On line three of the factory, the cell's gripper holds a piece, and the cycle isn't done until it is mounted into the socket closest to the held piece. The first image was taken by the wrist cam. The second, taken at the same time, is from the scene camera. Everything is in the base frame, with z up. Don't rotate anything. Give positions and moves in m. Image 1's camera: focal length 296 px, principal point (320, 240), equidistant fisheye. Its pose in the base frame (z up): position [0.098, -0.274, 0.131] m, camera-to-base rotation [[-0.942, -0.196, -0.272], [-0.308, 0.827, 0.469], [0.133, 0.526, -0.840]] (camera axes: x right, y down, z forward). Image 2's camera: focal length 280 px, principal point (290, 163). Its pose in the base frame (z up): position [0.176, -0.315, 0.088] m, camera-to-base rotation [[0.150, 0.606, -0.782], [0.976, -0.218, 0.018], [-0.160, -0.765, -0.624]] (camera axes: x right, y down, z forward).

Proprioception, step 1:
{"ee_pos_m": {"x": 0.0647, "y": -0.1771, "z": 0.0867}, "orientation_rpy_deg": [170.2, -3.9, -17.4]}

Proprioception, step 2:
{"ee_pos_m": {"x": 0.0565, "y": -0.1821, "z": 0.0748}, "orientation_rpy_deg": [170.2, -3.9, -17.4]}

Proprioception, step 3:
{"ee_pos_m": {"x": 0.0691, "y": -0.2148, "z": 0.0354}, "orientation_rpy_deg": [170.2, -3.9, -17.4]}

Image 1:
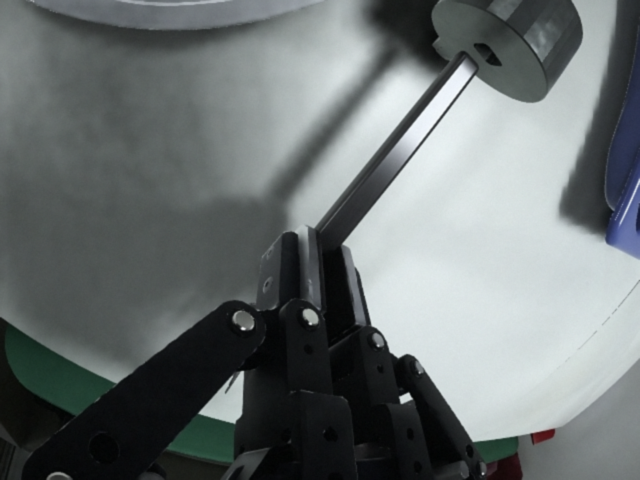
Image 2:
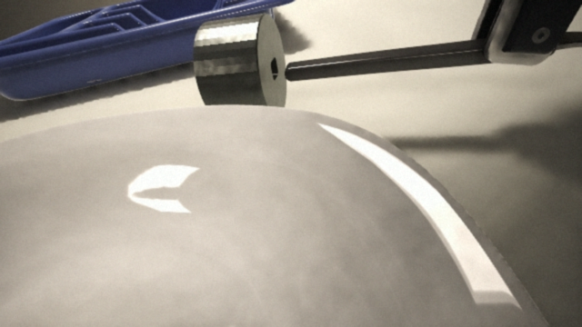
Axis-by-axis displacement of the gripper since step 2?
{"x": 0.0126, "y": -0.0327, "z": -0.0394}
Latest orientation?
[170.2, -3.9, -17.4]
